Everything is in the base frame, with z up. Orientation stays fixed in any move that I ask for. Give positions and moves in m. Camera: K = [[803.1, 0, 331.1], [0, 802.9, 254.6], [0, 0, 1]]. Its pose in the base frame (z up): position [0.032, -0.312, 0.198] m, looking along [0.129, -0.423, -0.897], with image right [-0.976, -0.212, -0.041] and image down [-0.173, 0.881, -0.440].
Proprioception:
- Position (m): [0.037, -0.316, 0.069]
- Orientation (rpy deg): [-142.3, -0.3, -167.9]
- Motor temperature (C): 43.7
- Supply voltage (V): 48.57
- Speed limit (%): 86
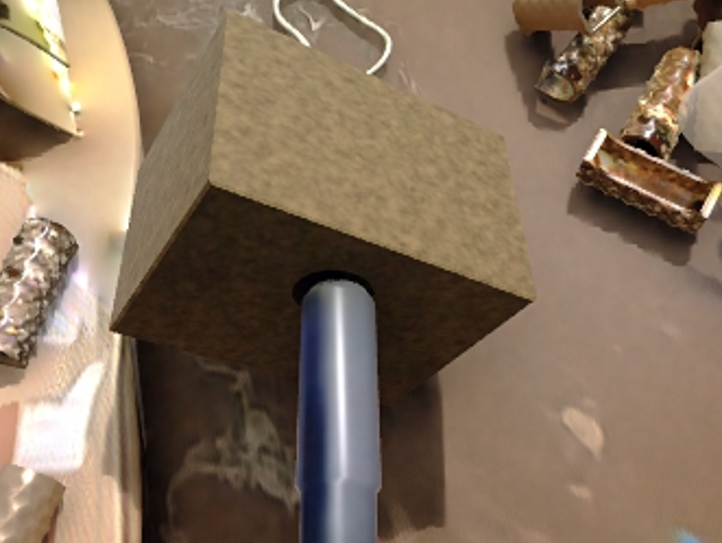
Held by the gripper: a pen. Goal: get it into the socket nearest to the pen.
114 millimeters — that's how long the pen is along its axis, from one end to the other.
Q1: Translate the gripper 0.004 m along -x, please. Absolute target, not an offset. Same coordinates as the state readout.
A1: [0.033, -0.316, 0.069]
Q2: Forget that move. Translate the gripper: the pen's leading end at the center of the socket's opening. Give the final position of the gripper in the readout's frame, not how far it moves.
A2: [0.038, -0.317, 0.066]
